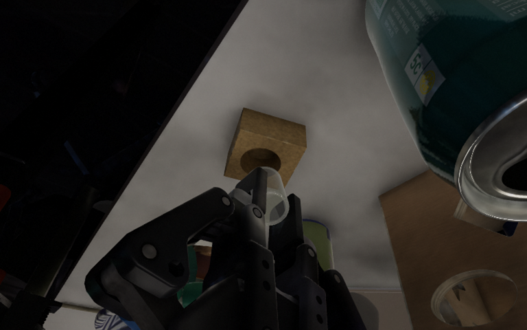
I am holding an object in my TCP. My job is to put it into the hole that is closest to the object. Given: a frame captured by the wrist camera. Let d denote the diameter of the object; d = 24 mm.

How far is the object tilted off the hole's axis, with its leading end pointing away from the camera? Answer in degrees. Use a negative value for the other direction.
21
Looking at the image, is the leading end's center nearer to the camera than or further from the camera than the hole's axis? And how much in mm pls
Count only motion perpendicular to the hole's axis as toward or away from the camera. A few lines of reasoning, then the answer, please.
Leading end at [263, 183], hole at [260, 163]
Gap along the axis ≈ 17.0 mm
Pushed straight in, it lands at [264, 164]
Its miss has a component of 1.1 px further from the camera
Scale that way ≈ 1.05 px/mm
Offset = 1.1 / 1.05 = 1.0 mm
Answer: Further, 1.0 mm
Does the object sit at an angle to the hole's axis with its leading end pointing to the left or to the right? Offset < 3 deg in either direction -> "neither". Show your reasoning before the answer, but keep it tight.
Leading end at [263, 183]
30 mm back along its center line: [269, 207]
If it were straight, that would be at [260, 221]
The difference has a component of 7.2 px to the right
At about 1.74 px/mm, that's 7.2 / 1.74 = 4.1 mm
Its back end leans asin(4.1 / 30) = 8° that way, so its leading end points to the left
Answer: Left
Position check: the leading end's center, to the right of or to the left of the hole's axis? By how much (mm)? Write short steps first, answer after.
Leading end at [263, 183], hole at [260, 163]
Gap along the axis ≈ 17.0 mm
Pushed straight in, it lands at [264, 164]
Its miss has a component of 4.3 px to the right
Scale that way ≈ 1.46 px/mm
Offset = 4.3 / 1.46 = 2.9 mm
Answer: Right, 2.9 mm
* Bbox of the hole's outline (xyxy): [240, 148, 281, 177]
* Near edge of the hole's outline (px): [261, 148]
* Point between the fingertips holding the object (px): [267, 192]
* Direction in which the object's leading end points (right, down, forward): [-0.11, -0.41, 0.91]
